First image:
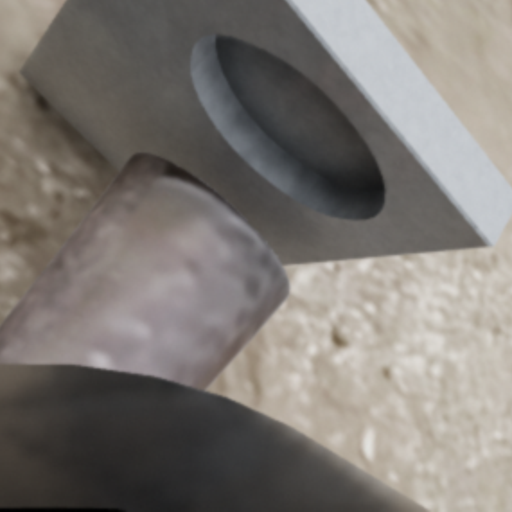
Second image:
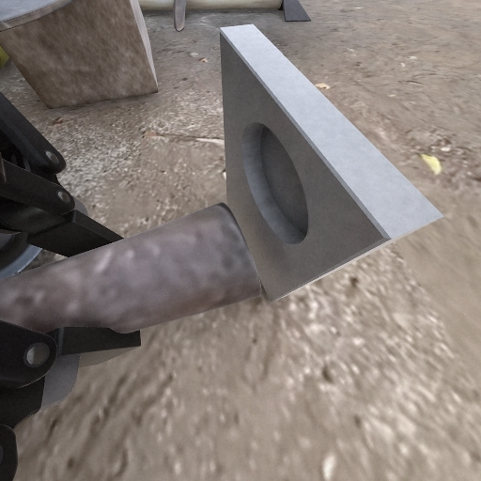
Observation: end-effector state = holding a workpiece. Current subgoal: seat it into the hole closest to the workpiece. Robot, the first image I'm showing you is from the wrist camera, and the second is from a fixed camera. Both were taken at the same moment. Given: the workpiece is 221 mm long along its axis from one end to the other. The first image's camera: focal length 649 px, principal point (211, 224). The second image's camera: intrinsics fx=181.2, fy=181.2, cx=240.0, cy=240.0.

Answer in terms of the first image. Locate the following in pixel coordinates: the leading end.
(210, 227)

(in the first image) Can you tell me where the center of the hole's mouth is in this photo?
(283, 135)

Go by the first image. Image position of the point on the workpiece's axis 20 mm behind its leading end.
(164, 282)

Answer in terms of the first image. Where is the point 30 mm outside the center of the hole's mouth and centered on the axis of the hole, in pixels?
(209, 228)

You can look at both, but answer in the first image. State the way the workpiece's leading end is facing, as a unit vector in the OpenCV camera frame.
[0.58, -0.72, 0.38]

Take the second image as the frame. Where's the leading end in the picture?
(240, 246)

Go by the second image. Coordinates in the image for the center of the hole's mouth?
(267, 185)

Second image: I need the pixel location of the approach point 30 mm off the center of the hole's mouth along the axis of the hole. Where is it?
(199, 205)

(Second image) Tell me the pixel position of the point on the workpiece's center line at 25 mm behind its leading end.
(196, 262)

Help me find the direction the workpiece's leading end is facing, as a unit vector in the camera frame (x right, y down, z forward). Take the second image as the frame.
[0.93, -0.33, 0.18]

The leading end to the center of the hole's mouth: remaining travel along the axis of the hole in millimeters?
15.4 mm

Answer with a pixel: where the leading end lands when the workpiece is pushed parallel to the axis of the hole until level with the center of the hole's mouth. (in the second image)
(265, 237)

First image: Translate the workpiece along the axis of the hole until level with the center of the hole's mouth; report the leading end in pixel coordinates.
(241, 187)

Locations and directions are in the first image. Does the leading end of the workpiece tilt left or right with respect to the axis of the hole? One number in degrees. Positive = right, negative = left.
+0.7

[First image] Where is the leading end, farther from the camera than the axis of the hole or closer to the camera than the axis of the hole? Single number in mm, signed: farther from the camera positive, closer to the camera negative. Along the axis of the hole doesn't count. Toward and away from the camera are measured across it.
+33.7

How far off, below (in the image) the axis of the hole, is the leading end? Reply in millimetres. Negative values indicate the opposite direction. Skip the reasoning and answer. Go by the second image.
+23.7
